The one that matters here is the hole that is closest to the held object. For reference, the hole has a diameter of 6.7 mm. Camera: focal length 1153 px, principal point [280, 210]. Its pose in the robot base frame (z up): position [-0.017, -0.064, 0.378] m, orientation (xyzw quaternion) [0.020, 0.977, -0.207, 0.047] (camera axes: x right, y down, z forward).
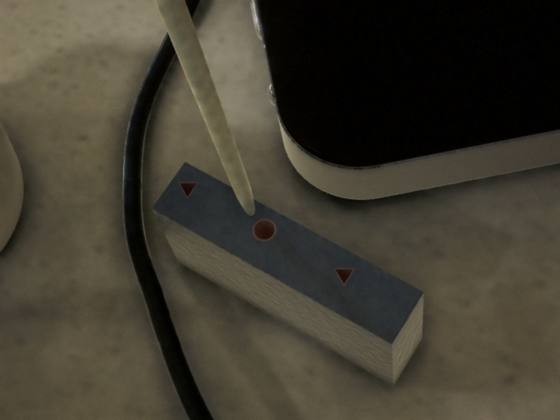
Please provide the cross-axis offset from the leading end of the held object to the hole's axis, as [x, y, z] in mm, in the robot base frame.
[-3.9, 5.0, 0.0]
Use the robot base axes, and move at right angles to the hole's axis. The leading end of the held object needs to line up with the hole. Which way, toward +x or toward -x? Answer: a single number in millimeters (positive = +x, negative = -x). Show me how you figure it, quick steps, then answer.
Move to the right ≈ 2.5 mm, along [-0.97, -0.25, 0.00]
Move further from the camera ≈ -5.8 mm, along [0.25, -0.97, 0.00]
x: 2.5 × -0.97 + -5.8 × 0.25 = -3.9 mm
Answer: -3.9
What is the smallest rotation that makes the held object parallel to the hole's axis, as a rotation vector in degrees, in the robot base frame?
[-1, -2, 0]
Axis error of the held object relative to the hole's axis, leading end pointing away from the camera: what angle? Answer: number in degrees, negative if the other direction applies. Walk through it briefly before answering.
If it were straight, the held object would be seen about 25° from end-on
It's seen about 26° from end-on
Its top leans 26 - 25 = 1° further from the camera, so its leading end points nearer to the camera
Answer: -1
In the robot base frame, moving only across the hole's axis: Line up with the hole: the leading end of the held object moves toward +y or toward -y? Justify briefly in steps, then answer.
Move to the right ≈ 2.5 mm, along [-0.97, -0.25, 0.00]
Move further from the camera ≈ -5.8 mm, along [0.25, -0.97, 0.00]
y: 2.5 × -0.25 + -5.8 × -0.97 = 5.0 mm
Answer: +y
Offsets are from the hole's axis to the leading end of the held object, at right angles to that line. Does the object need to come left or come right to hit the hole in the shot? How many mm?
Right, 2.5 mm
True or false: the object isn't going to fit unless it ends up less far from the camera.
True
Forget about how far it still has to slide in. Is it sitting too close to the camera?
No
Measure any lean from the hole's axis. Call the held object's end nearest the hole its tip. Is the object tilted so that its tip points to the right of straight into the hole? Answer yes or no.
yes
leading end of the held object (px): [251, 212]
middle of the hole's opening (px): [264, 229]
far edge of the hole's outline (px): [261, 220]
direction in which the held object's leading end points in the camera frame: [0.13, 0.41, 0.90]
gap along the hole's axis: 3.0 mm
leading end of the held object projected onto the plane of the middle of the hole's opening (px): [252, 216]
